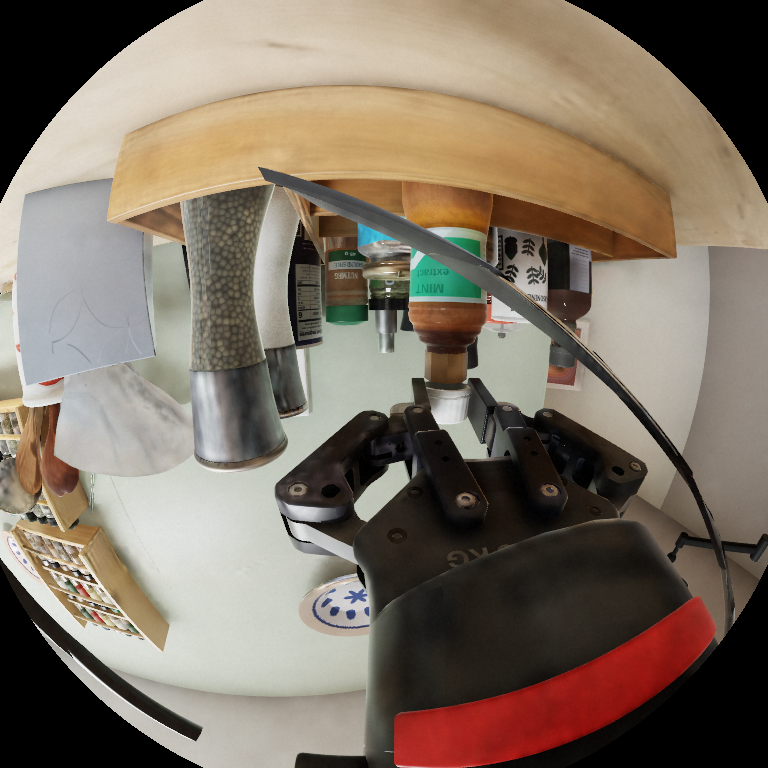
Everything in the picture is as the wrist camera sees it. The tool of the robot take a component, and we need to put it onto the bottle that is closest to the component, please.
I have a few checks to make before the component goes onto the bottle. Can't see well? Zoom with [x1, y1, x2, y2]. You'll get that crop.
[410, 340, 510, 440]
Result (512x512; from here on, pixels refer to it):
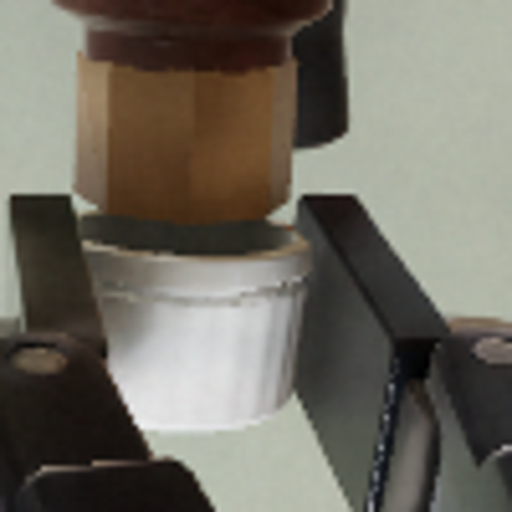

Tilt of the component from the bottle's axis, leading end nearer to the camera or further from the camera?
Further

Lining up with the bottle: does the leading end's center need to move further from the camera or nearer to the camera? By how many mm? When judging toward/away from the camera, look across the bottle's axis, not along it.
Can't tell exactly from this view: probably between 2.0 mm nearer and 8.0 mm further. A closer look or another angle would help.

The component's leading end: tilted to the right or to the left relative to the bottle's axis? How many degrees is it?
0.2 degrees right

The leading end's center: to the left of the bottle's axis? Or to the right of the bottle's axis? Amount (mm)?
0.0 mm

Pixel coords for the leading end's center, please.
(181, 230)

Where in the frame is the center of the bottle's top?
(182, 196)

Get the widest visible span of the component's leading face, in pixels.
267

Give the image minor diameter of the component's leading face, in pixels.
53

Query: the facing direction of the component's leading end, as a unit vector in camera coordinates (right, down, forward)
[0.01, -0.98, -0.20]

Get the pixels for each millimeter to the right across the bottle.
8.8

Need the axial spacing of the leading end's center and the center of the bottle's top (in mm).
3.1

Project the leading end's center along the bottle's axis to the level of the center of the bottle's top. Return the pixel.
(182, 203)

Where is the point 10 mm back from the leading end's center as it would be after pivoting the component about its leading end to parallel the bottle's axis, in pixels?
(176, 315)

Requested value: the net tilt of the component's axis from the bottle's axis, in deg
3.7
